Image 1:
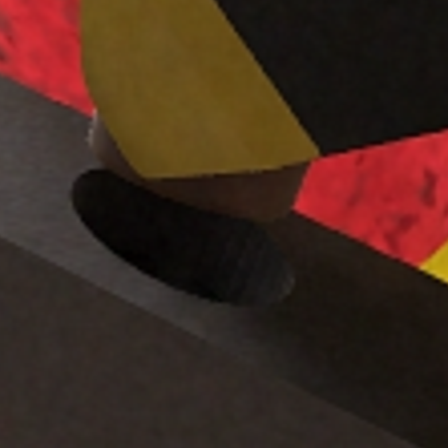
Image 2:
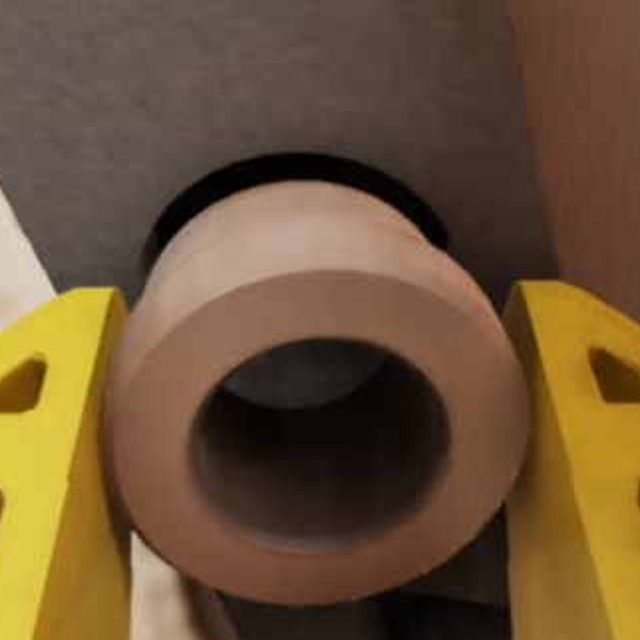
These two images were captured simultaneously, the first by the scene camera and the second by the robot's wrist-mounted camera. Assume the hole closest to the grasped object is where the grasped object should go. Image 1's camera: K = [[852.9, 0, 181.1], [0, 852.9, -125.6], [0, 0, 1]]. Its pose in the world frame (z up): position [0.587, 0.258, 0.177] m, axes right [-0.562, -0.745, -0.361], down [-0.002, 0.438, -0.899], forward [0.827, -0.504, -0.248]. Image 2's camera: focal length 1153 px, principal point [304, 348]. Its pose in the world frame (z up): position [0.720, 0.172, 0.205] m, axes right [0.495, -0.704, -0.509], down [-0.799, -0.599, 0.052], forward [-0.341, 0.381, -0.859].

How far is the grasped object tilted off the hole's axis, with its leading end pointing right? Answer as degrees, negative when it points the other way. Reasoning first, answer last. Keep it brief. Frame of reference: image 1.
Leading end at [187, 179]
10 mm back along its center line: [208, 108]
If it were straight, that would be at [213, 113]
The difference has a component of 6.7 px left
At about 7.26 px/mm, that's 6.7 / 7.26 = 0.9 mm
Its rear end leans asin(0.9 / 10) = 5° that way, so its leading end points right
Final answer: +5
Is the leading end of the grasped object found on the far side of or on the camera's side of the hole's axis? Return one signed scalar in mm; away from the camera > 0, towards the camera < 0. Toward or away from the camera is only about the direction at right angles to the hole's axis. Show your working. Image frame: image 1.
Image 1: leading end at [187, 179], hole at [182, 228]
Image 2: leading end at [295, 319], hole at [299, 295]
Let g be the gap along the axis, d the offset away from image 1's camera, and s the offset to the right in image 1
s ≈ -1.8 mm
In image 1 it looks 6.1 mm out along the axis: 0.92 g + 0.39 d = 6.1
In image 2 it looks -0.3 mm across the axis (right is positive): 0.94 d + 0.35 s = -0.3
Solving: g = 6.5 mm, d = 0.4 mm
Final answer: +0.4
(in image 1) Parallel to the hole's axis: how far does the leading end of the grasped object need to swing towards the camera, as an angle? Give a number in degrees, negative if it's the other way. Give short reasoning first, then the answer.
Leading end at [187, 179]
10 mm back along its center line: [208, 108]
If it were straight, that would be at [213, 113]
The difference has a component of 3.0 px away from the camera
At about 2.03 px/mm, that's 3.0 / 2.03 = 1.5 mm
Its rear end leans asin(1.5 / 10) = 9° that way, so its leading end points towards the camera
Final answer: -9
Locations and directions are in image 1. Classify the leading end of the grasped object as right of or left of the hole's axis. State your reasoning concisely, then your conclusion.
Leading end at [187, 179], hole at [182, 228]
Gap along the axis ≈ 6.5 mm
Pushed straight in, it lands at [170, 222]
Its miss has a component of 13.0 px left
Scale that way ≈ 7.31 px/mm
Offset = 13.0 / 7.31 = 1.8 mm
Final answer: left
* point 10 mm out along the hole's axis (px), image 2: [297, 356]
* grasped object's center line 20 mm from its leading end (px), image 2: [317, 437]
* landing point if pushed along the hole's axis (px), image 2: [296, 280]
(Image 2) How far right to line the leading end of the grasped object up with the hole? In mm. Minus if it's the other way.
+0.3
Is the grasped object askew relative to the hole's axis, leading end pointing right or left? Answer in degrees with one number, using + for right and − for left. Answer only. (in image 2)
-6
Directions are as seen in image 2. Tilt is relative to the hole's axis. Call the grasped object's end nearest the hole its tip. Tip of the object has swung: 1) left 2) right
1
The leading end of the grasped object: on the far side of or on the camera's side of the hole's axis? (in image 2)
camera's side
